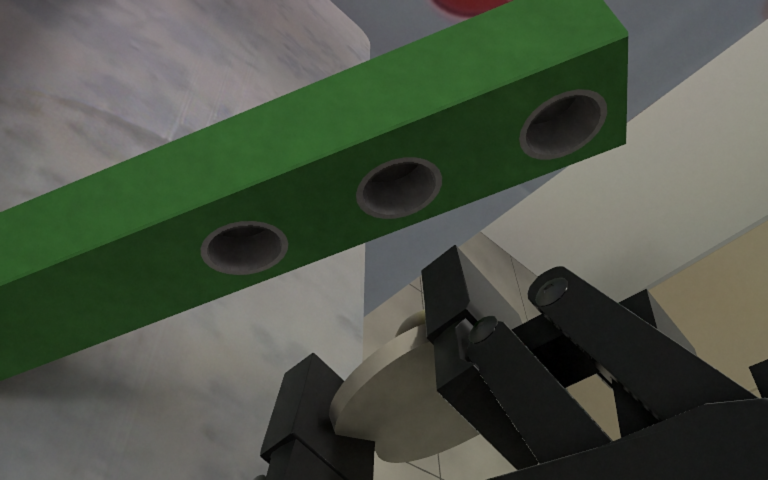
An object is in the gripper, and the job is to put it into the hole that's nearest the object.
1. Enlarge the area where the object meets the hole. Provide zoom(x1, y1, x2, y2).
zoom(270, 60, 550, 340)
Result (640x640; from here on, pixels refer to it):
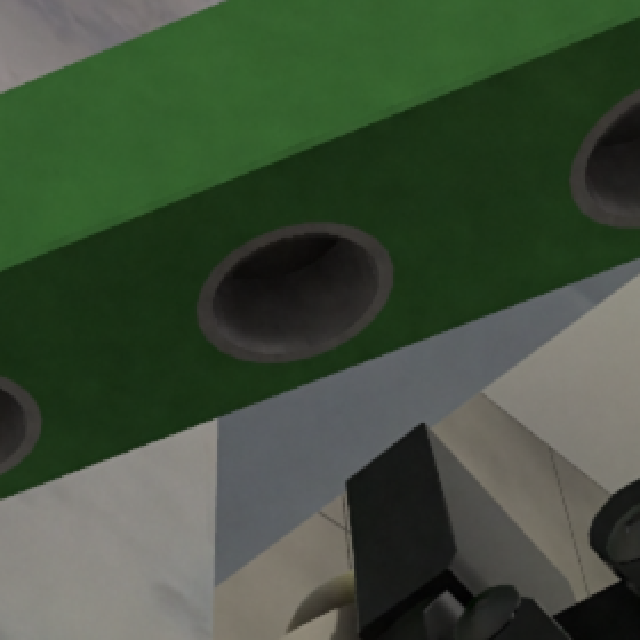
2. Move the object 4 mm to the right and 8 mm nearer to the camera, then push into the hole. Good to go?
Not yet. Swing the object's rear end 8° to the left, pivoting on its leading end. Then make that move, and guide it straight in.
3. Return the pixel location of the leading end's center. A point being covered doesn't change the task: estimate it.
(343, 594)
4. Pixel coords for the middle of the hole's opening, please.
(296, 296)
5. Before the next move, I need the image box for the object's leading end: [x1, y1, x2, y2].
[281, 552, 403, 633]
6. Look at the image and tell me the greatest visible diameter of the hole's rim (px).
173
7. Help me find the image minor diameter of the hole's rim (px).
112
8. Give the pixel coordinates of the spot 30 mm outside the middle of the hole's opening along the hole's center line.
(391, 586)
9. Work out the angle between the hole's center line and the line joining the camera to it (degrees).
50
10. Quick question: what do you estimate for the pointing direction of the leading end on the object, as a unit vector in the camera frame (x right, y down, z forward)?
[-0.36, -0.72, 0.59]
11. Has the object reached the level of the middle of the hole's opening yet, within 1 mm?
No
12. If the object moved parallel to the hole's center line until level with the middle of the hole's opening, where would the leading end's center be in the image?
(272, 360)
